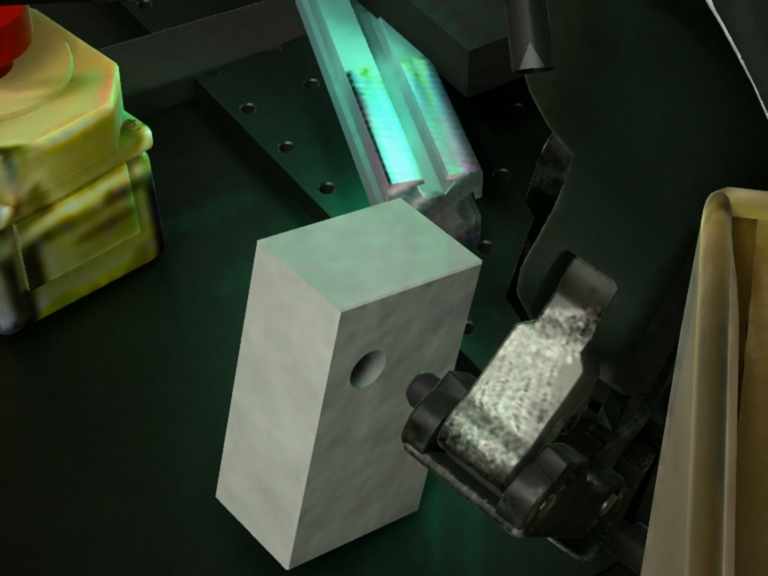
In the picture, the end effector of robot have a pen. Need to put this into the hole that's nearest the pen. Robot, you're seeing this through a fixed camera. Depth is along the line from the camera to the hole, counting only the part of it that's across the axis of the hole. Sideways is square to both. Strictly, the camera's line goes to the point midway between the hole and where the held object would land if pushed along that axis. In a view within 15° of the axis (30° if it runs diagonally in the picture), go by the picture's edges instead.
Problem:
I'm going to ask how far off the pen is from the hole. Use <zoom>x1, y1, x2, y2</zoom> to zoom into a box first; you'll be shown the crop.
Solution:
<zoom>330, 290, 470, 430</zoom>
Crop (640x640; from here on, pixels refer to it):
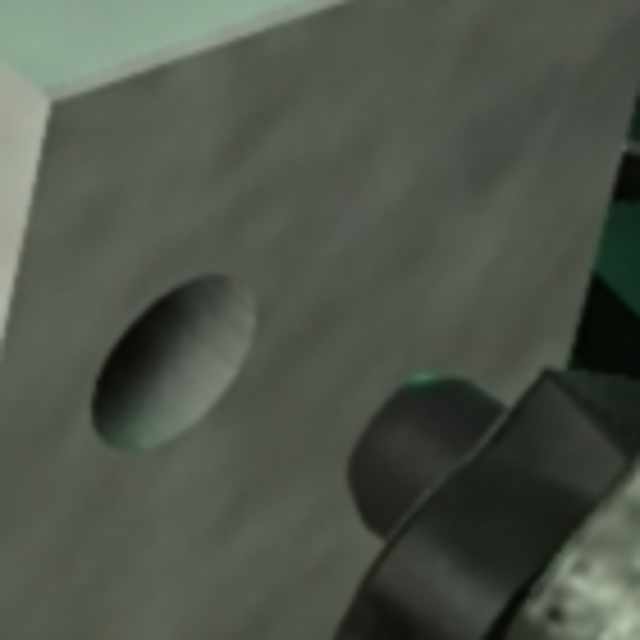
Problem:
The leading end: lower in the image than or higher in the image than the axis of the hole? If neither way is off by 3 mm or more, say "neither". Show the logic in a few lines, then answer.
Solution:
Leading end at [390, 432], hole at [174, 363]
Gap along the axis ≈ 15.0 mm
Pushed straight in, it lands at [198, 268]
Its miss has a component of 88.1 px toward the top of the picture
Scale that way ≈ 19.49 px/mm
Offset = 88.1 / 19.49 = 4.5 mm
=> Higher
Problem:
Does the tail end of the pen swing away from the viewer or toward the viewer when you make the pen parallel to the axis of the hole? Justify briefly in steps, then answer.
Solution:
Leading end at [390, 432]
10 mm back along its center line: [544, 545]
If it were straight, that would be at [522, 546]
The difference has a component of 21.1 px away from the viewer
At about 10.05 px/mm, that's 21.1 / 10.05 = 2.1 mm
Its tail end leans asin(2.1 / 10) = 12° that way, so its leading end points toward the viewer
=> Toward
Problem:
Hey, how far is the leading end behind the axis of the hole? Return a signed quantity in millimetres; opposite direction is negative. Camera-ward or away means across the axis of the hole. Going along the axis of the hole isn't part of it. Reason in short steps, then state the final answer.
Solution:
Leading end at [390, 432], hole at [174, 363]
Gap along the axis ≈ 15.0 mm
Pushed straight in, it lands at [198, 268]
Its miss has a component of 43.6 px toward the viewer
Scale that way ≈ 10.56 px/mm
Offset = 43.6 / 10.56 = 4.1 mm
=> -4.1
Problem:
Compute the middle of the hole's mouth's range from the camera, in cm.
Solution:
37.9 cm
